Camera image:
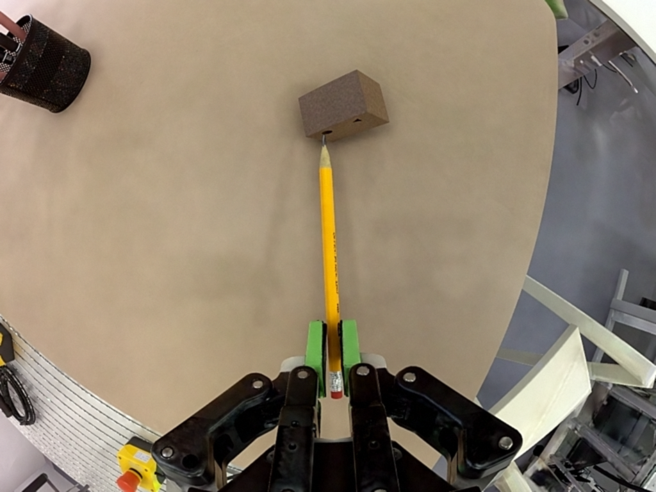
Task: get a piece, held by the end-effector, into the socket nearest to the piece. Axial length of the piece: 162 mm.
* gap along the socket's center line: 0.9 mm
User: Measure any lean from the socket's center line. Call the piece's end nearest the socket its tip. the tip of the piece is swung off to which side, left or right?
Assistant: right
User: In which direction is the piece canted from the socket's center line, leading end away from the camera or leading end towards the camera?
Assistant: away
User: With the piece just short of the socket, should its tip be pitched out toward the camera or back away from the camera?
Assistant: Out toward the camera
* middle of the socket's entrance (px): (327, 132)
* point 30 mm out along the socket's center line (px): (336, 176)
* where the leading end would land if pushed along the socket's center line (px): (323, 133)
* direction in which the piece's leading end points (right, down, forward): [-0.05, -0.98, 0.18]
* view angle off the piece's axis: 58°
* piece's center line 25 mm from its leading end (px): (325, 168)
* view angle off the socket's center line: 72°
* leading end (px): (323, 134)
